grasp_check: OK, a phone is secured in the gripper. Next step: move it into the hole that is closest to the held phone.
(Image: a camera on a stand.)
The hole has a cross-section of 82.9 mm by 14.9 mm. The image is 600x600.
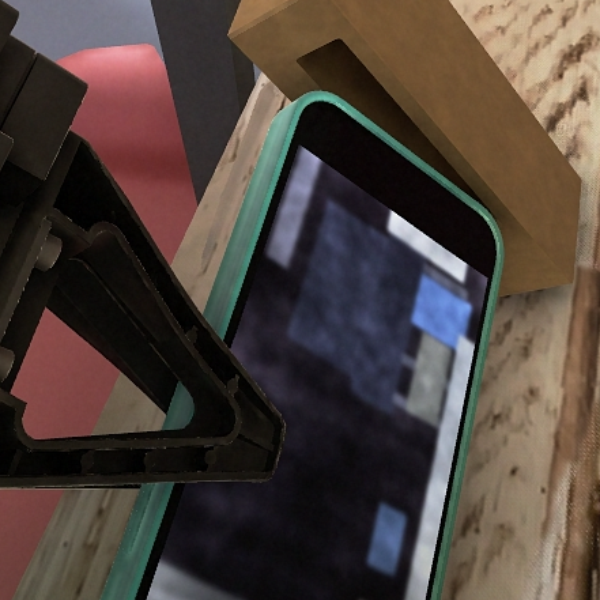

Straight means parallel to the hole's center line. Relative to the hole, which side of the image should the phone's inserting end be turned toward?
Left

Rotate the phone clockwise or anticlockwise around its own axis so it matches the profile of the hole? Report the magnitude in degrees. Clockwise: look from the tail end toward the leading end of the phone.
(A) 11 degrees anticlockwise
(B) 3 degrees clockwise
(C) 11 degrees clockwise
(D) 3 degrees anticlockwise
C

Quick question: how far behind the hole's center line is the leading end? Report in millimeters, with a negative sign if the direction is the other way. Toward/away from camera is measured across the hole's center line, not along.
-0.4

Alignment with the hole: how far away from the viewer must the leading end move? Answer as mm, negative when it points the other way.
0.4

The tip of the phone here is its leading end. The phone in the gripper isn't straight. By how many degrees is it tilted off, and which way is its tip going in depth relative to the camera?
4°, tip toward the camera
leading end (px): (403, 160)
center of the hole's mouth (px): (407, 150)
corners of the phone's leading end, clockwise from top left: (303, 102), (327, 85), (495, 213), (467, 223)
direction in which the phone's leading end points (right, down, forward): [0.30, -0.86, 0.42]
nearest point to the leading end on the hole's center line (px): (405, 161)
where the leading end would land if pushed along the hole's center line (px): (405, 149)
